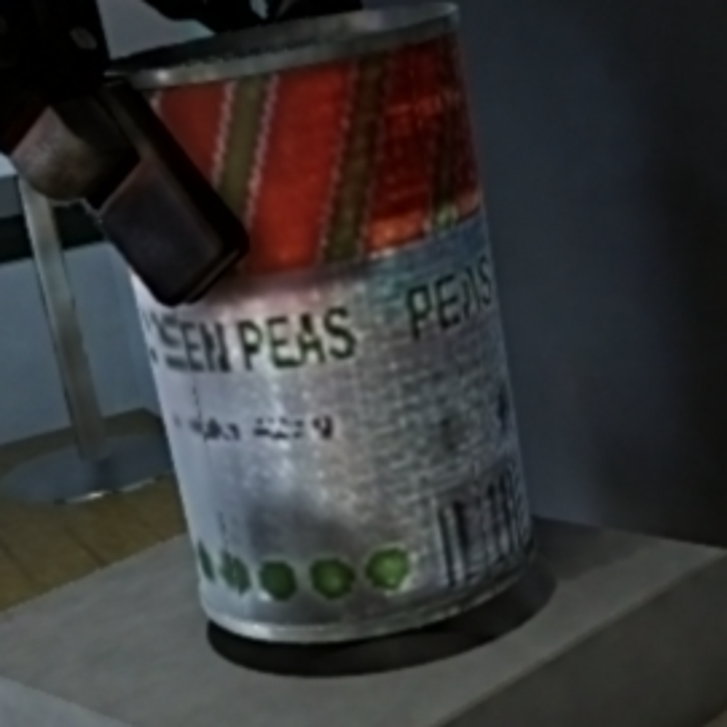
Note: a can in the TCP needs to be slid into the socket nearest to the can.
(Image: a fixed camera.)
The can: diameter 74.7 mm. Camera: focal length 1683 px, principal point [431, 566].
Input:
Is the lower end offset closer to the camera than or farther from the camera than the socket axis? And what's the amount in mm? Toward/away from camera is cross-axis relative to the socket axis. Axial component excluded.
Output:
Farther, 12.4 mm
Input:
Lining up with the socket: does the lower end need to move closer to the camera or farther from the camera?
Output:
Closer
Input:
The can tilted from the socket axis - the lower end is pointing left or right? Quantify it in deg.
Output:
Right, 1°
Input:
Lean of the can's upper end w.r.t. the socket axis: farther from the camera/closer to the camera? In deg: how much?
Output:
Closer, 1°
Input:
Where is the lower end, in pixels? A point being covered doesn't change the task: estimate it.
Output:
[369, 567]
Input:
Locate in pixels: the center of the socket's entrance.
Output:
[381, 599]
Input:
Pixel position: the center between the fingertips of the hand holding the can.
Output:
[345, 258]
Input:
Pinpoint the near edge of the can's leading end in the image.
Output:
[380, 635]
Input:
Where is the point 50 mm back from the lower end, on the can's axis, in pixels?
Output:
[328, 349]
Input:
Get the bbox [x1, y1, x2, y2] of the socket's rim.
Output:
[206, 534, 556, 677]
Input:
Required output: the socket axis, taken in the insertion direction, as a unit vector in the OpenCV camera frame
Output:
[0.15, 0.92, 0.36]
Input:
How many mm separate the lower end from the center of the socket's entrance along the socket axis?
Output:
3.1 mm
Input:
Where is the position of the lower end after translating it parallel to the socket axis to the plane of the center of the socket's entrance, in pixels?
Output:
[371, 580]
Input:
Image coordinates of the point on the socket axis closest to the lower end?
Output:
[379, 586]
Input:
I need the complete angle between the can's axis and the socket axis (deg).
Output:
1°
